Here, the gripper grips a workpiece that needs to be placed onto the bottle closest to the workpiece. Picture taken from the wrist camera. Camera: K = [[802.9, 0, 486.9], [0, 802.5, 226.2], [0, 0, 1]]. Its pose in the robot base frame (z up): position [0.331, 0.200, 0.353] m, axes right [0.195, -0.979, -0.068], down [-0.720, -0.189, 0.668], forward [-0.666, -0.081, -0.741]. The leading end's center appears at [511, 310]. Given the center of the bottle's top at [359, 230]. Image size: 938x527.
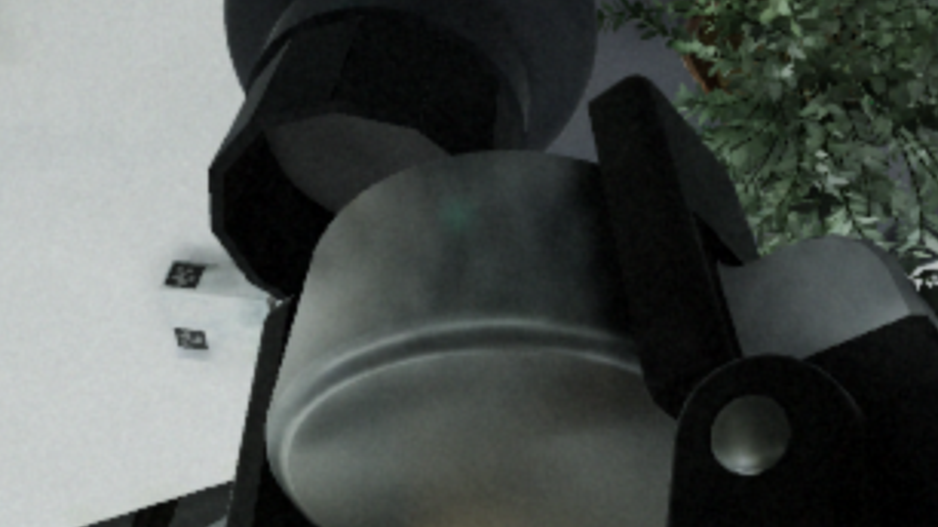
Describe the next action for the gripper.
Move the workpiece 21.6 mm left and 6.7 mm farther from the camera. Then push it straight on.
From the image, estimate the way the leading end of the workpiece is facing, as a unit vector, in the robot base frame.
[0.01, 0.02, -1.00]
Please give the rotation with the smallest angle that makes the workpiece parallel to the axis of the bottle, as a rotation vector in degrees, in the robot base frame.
[-1, 0, 0]
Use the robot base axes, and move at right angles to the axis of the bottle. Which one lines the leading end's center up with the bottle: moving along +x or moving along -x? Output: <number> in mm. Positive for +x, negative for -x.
-7.3
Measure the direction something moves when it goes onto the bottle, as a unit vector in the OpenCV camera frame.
[0.07, -0.67, 0.74]
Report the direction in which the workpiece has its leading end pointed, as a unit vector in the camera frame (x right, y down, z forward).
[0.05, -0.68, 0.73]
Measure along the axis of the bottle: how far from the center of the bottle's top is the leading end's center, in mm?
16.6 mm
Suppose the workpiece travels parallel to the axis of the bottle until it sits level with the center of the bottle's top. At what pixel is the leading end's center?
[517, 221]
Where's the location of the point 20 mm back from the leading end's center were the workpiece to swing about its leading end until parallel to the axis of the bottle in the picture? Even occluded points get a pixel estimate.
[503, 452]
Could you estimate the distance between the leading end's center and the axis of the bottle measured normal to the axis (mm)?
22.6 mm
